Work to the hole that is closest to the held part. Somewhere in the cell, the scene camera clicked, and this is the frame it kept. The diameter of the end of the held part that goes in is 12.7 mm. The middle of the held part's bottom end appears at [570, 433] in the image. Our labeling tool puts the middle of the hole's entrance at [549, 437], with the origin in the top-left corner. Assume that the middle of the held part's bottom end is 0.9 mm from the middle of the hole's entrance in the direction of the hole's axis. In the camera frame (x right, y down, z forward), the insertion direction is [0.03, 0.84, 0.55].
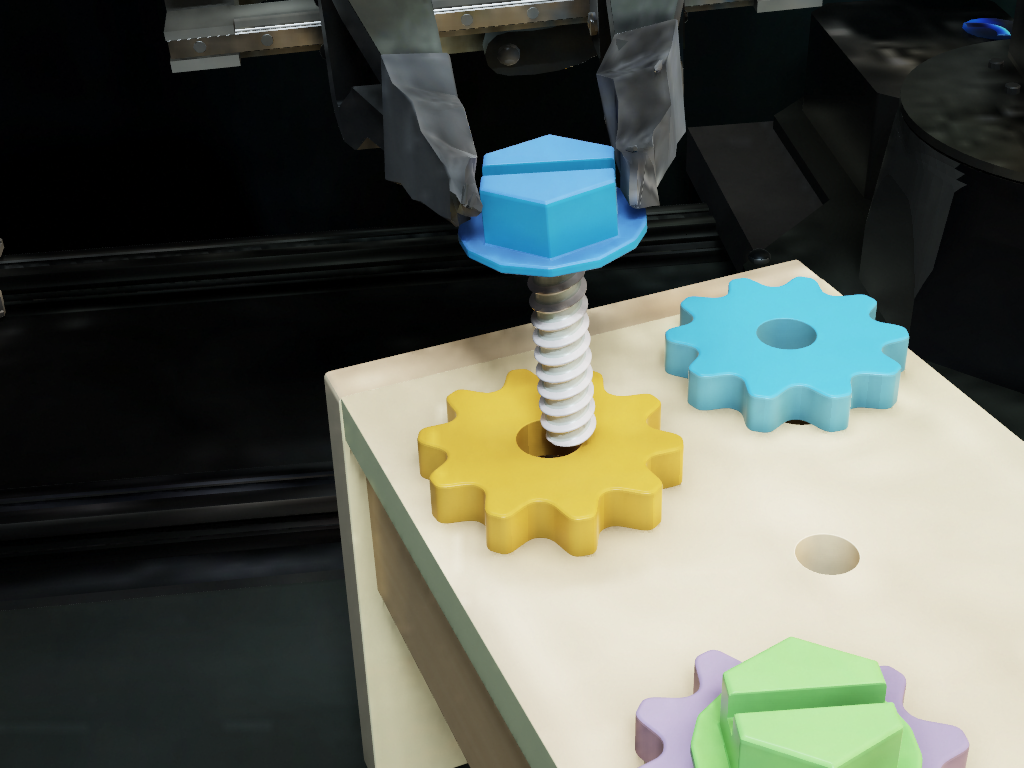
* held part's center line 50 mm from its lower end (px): [552, 214]
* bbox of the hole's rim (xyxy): [516, 419, 582, 457]
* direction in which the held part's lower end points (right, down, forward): [0.09, 0.82, 0.57]
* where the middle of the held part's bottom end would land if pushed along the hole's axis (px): [570, 436]

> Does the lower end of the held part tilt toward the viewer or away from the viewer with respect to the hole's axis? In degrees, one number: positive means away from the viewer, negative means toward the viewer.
2

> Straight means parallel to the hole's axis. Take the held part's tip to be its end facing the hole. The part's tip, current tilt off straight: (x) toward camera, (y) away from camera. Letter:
y

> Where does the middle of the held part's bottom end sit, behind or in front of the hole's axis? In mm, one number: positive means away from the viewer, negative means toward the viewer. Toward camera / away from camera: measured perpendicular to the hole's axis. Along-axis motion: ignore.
0.3

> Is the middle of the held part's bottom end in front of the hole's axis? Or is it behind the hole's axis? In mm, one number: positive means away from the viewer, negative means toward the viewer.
0.3

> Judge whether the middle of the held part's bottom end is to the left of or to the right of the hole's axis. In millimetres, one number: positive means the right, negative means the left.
4.1

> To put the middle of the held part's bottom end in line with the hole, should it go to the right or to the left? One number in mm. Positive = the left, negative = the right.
4.1

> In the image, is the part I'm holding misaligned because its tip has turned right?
Yes

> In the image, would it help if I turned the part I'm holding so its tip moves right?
No
